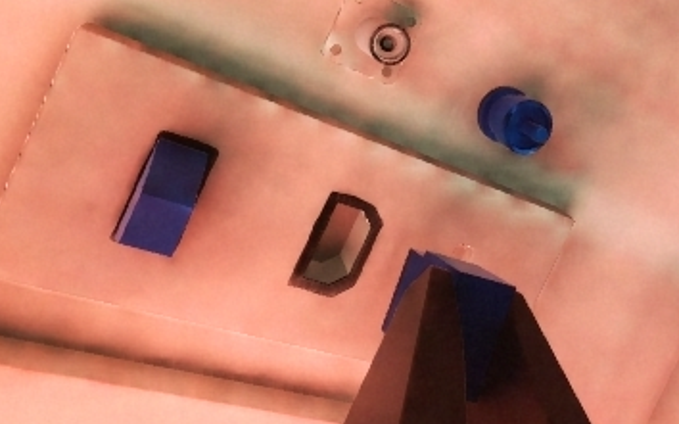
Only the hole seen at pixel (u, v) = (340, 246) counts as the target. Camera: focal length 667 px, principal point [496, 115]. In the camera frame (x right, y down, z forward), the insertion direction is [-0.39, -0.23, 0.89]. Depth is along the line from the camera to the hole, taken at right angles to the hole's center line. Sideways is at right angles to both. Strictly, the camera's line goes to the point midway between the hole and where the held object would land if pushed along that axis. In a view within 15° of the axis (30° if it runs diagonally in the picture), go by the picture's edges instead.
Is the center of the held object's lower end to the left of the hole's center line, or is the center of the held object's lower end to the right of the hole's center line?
right
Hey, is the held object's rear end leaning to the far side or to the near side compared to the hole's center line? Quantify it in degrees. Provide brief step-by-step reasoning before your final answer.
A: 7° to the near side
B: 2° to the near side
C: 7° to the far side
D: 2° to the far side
Leading end at [414, 293]
20 mm back along its center line: [452, 324]
If it were straight, that would be at [444, 344]
The difference has a component of 11.3 px to the near side
At about 4.55 px/mm, that's 11.3 / 4.55 = 2.5 mm
Its rear end leans asin(2.5 / 20) = 7° that way, so its leading end points to the far side
=> A
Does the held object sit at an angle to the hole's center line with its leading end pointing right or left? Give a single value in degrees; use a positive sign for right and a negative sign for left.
-8
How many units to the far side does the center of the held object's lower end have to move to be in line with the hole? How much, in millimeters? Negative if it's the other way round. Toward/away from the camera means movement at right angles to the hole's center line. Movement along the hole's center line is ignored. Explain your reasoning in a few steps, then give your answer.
Leading end at [414, 293], hole at [340, 246]
Gap along the axis ≈ 15.3 mm
Pushed straight in, it lands at [395, 262]
Its miss has a component of 40.6 px to the far side
Scale that way ≈ 3.95 px/mm
Offset = 40.6 / 3.95 = 10.3 mm
=> -10.3
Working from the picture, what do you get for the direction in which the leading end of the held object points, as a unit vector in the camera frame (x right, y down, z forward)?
[-0.46, -0.05, 0.88]
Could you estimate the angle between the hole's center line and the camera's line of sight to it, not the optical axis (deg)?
26°
